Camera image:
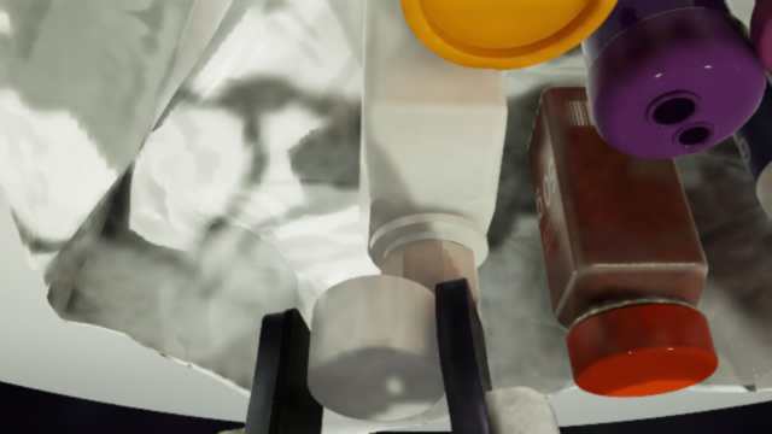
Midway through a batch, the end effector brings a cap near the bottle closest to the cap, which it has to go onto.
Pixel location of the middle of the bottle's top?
(431, 316)

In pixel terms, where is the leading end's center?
(378, 318)

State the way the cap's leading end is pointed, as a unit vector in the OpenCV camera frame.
[0.00, -0.69, 0.72]

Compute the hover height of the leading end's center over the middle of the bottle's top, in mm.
3.9 mm

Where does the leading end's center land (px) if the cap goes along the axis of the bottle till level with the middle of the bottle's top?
(378, 302)

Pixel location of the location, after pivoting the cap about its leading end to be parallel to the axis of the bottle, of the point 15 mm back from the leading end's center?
(378, 381)

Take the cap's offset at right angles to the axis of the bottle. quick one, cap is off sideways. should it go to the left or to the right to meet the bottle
to the right

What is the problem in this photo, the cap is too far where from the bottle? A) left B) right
A

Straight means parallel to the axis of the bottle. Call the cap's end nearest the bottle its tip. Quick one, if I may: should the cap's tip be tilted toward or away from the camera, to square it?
Toward

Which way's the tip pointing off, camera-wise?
Away from the camera.

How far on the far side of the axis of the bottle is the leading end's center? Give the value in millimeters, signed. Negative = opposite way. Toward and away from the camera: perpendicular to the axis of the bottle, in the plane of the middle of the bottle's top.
-8.0

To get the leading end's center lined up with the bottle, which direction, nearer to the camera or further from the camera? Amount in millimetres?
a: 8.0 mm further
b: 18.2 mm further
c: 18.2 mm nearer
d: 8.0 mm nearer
a
